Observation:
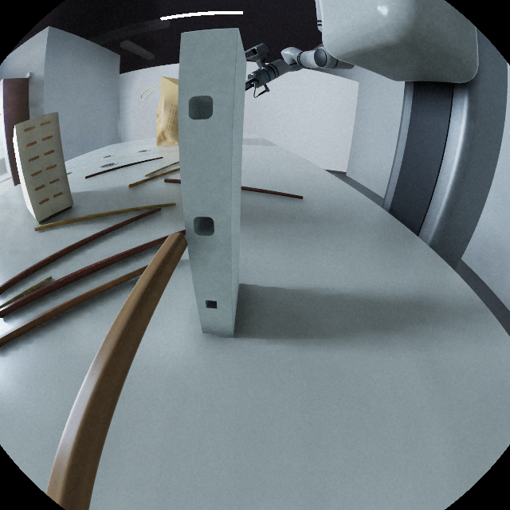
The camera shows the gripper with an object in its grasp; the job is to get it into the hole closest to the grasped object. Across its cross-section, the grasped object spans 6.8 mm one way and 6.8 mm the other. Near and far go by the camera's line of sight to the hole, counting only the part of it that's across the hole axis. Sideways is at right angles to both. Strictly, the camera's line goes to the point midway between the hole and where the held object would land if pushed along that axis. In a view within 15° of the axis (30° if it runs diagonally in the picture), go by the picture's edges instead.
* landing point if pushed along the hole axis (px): (181, 234)
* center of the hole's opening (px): (203, 226)
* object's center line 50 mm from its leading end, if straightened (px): (119, 358)
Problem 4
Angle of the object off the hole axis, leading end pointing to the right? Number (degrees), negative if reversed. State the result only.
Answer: 1
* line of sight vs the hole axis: 30°
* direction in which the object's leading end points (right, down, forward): [0.03, -0.55, 0.83]
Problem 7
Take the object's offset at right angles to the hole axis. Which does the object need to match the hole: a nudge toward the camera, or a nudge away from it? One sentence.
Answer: It needs a nudge toward the camera.
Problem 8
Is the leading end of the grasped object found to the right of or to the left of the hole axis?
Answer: left
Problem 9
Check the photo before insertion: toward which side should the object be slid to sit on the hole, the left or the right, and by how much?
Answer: The right, 6 mm
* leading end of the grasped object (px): (178, 239)
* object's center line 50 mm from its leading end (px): (115, 355)
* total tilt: 1°
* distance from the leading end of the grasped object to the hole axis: 10 mm
